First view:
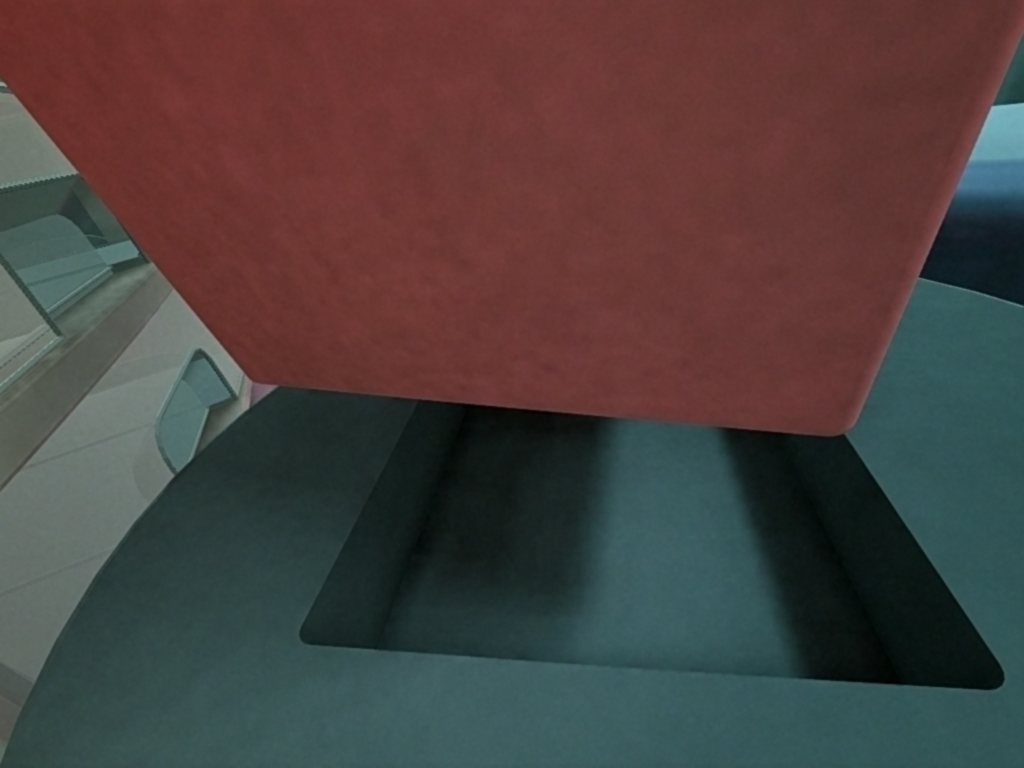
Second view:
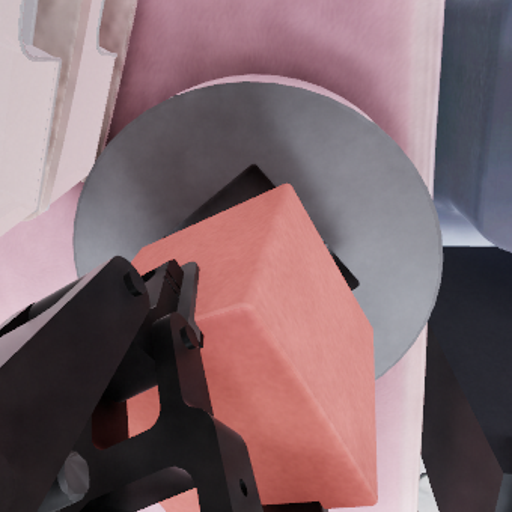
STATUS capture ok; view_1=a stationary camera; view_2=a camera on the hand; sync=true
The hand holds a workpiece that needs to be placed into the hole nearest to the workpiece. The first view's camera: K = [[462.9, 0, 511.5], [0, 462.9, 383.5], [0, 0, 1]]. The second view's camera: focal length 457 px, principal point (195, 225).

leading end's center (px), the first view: (552, 247)
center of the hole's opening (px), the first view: (591, 434)
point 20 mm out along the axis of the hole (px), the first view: (578, 332)
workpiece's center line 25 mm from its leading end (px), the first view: (520, 62)
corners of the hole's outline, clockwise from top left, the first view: (446, 346), (762, 312), (1017, 691), (289, 650)
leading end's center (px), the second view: (252, 287)
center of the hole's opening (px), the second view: (244, 272)
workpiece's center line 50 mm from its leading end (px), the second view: (220, 379)
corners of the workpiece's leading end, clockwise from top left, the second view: (139, 248), (289, 179), (374, 329), (223, 367)
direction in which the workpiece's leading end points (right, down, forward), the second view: [0.30, -0.47, 0.83]
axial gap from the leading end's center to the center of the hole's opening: 30.1 mm
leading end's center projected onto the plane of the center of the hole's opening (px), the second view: (256, 255)
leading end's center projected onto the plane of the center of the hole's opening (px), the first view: (575, 400)

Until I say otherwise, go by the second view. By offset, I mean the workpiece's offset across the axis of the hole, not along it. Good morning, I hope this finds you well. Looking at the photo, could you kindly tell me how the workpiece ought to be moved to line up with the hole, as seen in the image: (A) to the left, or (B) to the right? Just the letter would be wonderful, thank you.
A

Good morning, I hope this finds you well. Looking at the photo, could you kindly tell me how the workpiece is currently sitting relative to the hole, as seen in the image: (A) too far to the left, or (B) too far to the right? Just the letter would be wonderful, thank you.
B

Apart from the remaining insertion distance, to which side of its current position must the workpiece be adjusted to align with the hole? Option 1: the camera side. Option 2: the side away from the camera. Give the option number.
2

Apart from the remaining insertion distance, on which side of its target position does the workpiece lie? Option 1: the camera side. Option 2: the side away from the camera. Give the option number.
1

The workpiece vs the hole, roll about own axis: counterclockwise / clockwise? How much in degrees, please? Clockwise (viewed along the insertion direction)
clockwise, 11 degrees

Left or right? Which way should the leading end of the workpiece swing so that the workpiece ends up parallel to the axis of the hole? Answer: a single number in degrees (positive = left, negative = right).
6

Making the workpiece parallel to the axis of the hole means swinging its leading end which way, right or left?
left

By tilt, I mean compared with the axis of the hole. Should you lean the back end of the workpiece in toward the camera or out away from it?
toward

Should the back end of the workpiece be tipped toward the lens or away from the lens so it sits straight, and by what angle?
Toward the lens, 8°
